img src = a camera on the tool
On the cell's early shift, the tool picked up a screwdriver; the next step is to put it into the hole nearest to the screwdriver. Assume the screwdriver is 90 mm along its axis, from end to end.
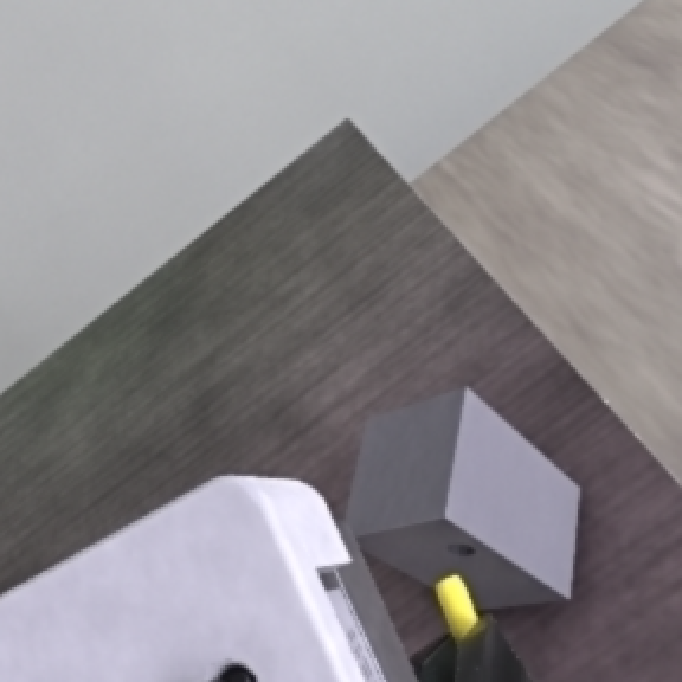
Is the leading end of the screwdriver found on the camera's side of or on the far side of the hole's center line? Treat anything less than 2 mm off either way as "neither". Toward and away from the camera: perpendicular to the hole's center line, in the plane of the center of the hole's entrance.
Camera's side
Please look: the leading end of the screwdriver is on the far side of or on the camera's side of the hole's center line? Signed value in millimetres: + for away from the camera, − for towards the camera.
-11
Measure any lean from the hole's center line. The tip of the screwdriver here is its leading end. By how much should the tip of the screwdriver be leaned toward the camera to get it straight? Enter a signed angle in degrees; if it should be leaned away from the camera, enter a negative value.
-9°
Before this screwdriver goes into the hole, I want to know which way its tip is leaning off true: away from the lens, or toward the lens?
Toward the lens
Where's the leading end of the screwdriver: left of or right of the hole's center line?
Left
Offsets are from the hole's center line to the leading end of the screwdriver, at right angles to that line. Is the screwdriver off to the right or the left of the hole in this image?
The left
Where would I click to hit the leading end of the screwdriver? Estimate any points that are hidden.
[447, 580]
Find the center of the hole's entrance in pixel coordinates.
[460, 549]
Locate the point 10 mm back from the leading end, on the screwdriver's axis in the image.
[459, 612]
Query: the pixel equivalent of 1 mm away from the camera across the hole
1.2
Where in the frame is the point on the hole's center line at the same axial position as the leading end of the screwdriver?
[454, 594]
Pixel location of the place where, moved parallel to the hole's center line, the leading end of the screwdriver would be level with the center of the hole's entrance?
[454, 534]
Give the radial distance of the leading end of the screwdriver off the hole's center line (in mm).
12 mm
